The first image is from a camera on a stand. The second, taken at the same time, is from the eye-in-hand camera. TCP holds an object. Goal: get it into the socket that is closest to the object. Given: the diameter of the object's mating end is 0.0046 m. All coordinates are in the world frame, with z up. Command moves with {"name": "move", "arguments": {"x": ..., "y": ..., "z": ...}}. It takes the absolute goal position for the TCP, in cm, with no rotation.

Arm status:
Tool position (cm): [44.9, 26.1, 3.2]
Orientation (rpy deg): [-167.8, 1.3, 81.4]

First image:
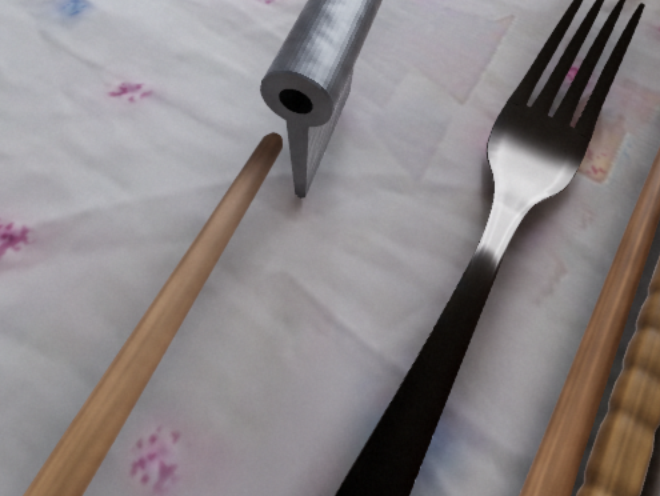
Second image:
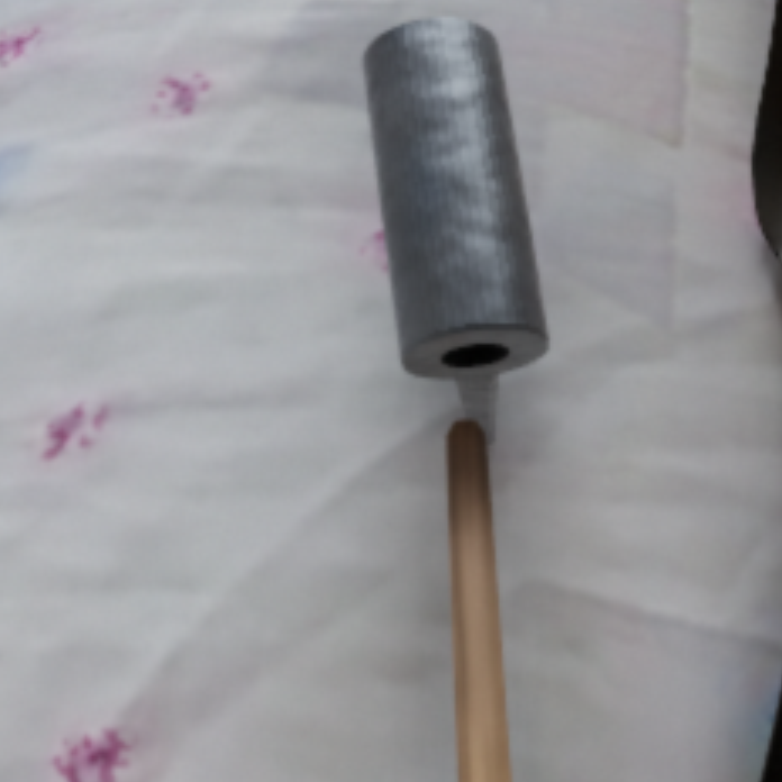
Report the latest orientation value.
[-167.8, 1.3, 81.4]
